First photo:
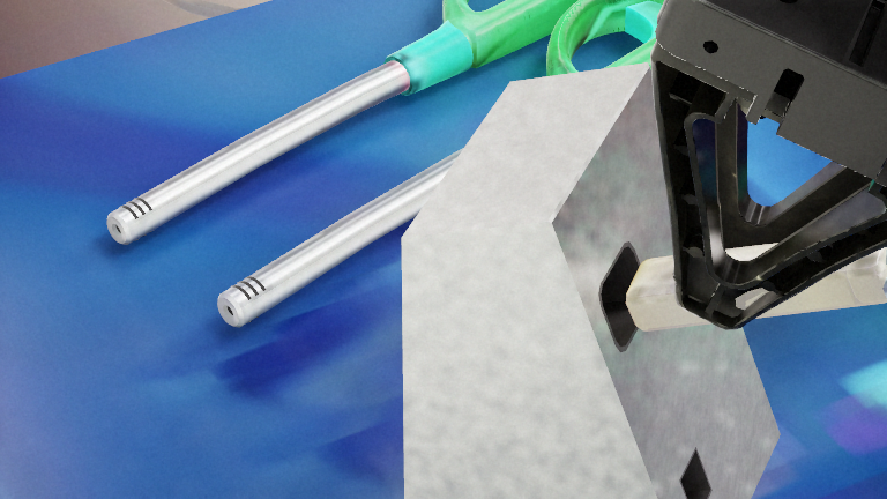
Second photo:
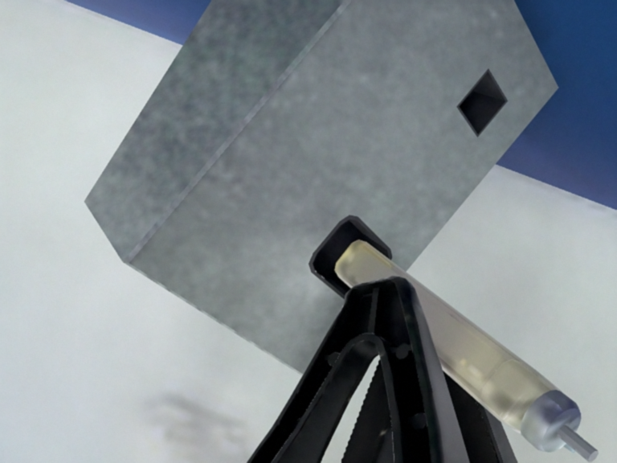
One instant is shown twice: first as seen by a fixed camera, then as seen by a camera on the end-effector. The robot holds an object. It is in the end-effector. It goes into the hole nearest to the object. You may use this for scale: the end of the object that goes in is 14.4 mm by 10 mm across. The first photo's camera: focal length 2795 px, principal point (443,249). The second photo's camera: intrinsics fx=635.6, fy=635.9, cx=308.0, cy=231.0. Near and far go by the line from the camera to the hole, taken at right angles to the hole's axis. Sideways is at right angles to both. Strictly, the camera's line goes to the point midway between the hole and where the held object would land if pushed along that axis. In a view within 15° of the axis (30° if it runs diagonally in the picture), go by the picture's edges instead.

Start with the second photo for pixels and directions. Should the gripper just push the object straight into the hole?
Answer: No. Twist the object 4° clockwise, as seen from its rear end. Then guide it straight in.
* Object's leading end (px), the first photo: (637,296)
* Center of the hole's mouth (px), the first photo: (625,296)
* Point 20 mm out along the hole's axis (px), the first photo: (714,288)
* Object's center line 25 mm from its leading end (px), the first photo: (750,281)
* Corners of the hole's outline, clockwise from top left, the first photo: (628,239), (651,300), (621,354), (597,292)
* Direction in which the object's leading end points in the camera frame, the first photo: [-0.86, 0.12, 0.49]
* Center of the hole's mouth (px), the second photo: (352,260)
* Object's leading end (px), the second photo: (359,264)
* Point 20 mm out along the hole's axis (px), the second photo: (404,300)
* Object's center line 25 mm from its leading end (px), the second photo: (426,319)
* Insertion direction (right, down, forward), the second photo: [-0.50, -0.38, 0.78]
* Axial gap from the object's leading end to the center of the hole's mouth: 2.8 mm
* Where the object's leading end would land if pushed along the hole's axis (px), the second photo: (352,259)
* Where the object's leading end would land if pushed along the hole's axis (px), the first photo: (625,297)
